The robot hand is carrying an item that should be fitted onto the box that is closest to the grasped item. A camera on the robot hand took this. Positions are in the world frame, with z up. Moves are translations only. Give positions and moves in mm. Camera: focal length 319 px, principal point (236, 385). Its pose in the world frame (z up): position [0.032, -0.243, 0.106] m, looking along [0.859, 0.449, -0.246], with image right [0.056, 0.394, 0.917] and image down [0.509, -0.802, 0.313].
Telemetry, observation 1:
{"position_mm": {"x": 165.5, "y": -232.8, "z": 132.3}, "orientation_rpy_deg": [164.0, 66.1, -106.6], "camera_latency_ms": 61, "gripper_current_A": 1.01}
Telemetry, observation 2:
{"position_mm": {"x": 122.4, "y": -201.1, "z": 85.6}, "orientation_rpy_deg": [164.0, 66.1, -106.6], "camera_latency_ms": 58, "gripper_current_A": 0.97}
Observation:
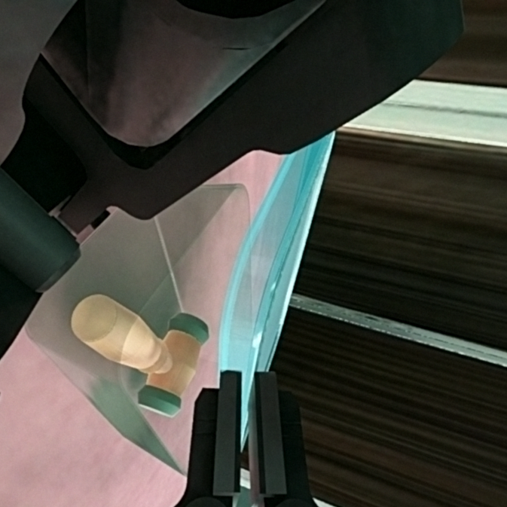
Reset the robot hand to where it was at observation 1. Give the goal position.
{"x": 165.5, "y": -232.8, "z": 132.3}

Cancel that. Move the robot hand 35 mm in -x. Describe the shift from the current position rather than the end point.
{"x": -35.0, "y": 0.0, "z": 0.0}

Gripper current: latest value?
0.97 A
